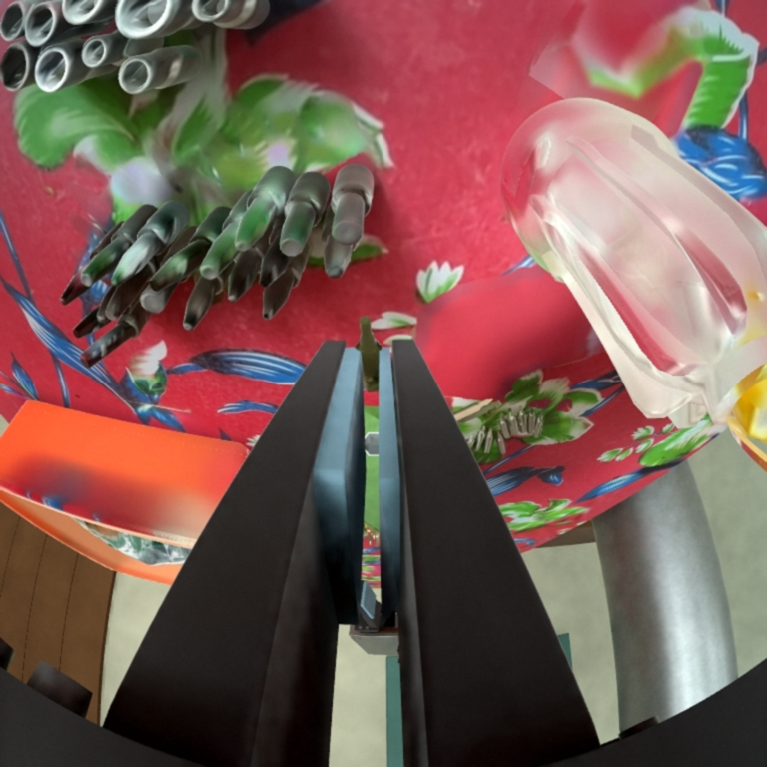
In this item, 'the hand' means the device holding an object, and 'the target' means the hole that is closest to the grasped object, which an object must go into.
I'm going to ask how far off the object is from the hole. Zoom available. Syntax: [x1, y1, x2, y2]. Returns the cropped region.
[260, 280, 520, 540]
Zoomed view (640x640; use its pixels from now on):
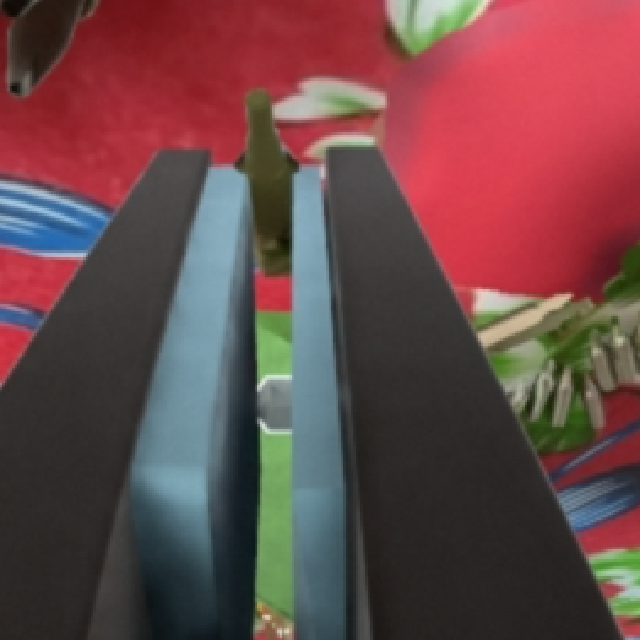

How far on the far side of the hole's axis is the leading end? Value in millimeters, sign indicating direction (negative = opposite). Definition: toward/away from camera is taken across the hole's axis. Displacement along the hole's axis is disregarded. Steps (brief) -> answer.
Leading end at (278,259), hole at (286,404)
Gap along the axis ≈ 56.1 mm
Pushed straight in, it lands at (302,424)
Its miss has a component of 22.4 px closer to the camera
Scale that way ≈ 6.57 px/mm
Offset = 22.4 / 6.57 = 3.4 mm
Answer: -3.4

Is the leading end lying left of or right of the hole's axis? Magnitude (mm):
1.8 mm right

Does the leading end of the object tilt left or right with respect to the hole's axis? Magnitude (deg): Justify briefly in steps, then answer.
Leading end at (278,259)
20 mm back along its center line: (262,138)
If it were straight, that would be at (261,136)
The difference has a component of 0.8 px right
At about 14.42 px/mm, that's 0.8 / 14.42 = 0.1 mm
Its rear end leans asin(0.1 / 20) = 0° that way
Answer: 0 deg

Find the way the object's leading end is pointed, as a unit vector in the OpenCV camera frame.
[0.03, 0.42, 0.90]

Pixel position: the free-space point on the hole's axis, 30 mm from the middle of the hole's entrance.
(272,331)
